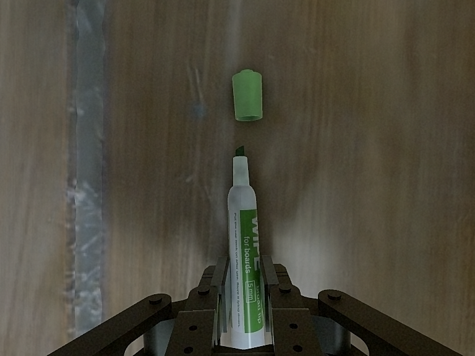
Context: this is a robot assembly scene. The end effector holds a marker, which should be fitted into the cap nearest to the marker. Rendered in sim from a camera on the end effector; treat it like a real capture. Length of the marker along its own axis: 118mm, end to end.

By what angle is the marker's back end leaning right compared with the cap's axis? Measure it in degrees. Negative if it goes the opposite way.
-1
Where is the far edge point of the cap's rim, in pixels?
x=248, y=120
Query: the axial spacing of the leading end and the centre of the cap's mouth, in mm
15.8 mm
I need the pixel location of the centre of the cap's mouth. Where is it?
x=249, y=118
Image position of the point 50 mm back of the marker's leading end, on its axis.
x=244, y=233
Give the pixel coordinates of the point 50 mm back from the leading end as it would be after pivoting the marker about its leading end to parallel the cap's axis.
x=245, y=232
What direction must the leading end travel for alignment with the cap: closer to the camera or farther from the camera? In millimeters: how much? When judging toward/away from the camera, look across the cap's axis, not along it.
Can't tell exactly from this view: somewhere between 1.0 mm closer and 11.0 mm farther. I'd look again from closer, or from another side.
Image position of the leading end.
x=241, y=145
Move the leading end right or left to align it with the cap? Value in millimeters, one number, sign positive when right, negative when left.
5.4
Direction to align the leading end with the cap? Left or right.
right
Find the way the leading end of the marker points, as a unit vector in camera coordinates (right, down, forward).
[-0.04, -1.00, 0.06]
